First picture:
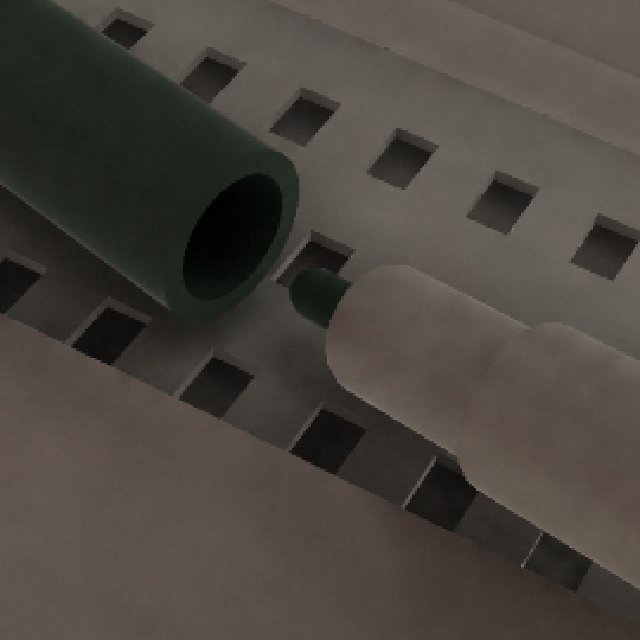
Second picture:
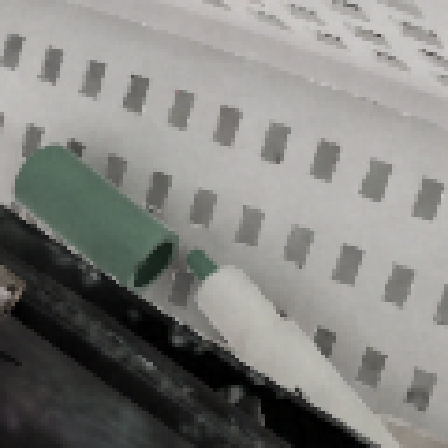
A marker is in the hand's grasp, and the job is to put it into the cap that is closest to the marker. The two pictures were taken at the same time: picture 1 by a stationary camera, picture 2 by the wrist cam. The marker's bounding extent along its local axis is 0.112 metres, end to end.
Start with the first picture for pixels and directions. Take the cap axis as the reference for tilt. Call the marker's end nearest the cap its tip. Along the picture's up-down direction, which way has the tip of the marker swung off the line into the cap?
Downward
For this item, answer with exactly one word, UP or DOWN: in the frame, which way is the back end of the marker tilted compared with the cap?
UP
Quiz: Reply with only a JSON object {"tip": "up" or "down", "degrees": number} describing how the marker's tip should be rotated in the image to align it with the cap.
{"tip": "up", "degrees": 4}
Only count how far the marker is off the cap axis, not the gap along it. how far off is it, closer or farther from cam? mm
farther, 7 mm
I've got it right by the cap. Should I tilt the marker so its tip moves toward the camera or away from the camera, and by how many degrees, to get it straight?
Tip toward the camera, 15°
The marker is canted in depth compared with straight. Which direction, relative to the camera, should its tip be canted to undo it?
Toward the camera
